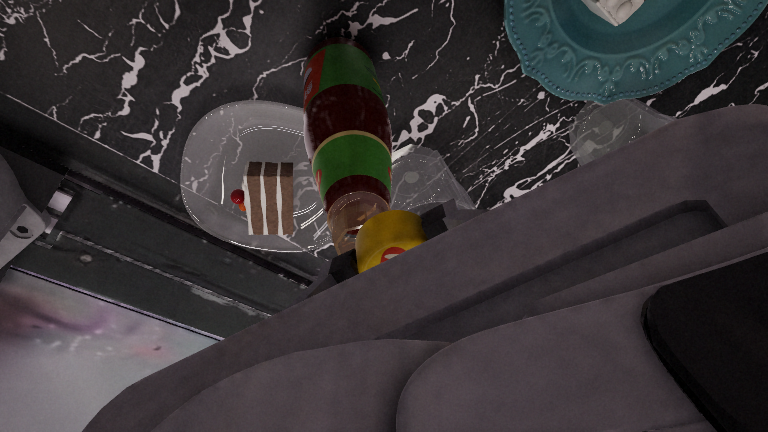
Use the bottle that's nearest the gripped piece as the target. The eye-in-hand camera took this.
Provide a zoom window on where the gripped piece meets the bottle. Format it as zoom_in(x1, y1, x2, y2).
zoom_in(300, 90, 520, 310)
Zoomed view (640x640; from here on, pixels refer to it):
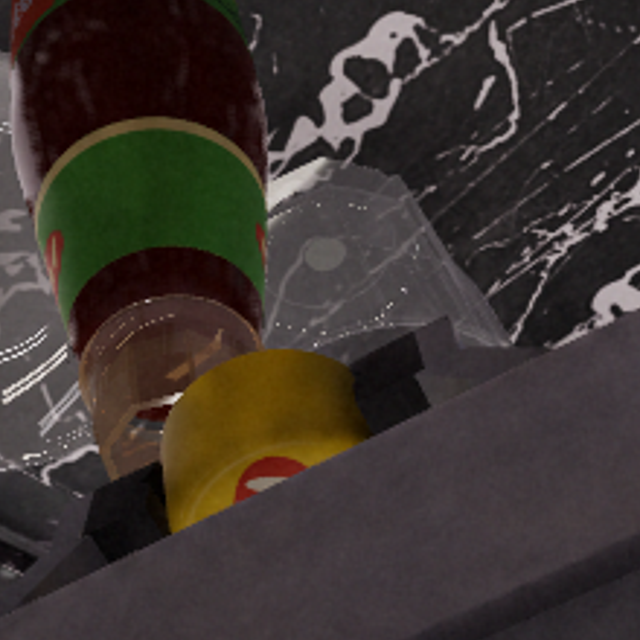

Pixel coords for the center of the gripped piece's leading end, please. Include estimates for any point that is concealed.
(272, 439)

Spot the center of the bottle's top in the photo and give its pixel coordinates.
(184, 453)

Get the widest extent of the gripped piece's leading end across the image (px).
224 px

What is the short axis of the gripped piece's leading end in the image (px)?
173 px

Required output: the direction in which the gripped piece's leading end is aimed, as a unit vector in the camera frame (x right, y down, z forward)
[-0.11, -0.58, 0.81]

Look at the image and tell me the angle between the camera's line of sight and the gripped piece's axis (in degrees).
40 deg

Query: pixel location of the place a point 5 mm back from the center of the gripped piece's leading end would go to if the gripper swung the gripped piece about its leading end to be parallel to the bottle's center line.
(278, 464)

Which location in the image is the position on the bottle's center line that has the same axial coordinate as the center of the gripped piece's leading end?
(191, 506)

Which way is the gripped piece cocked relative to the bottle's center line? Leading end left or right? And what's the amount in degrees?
0 deg

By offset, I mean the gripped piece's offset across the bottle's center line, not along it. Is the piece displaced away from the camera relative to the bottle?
No

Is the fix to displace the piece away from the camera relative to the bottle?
Yes

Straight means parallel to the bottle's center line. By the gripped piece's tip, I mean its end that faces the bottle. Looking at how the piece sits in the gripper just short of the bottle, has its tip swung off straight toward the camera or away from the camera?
Its tip has swung 5° away from the camera.

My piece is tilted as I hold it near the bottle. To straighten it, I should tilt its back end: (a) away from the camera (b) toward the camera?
a
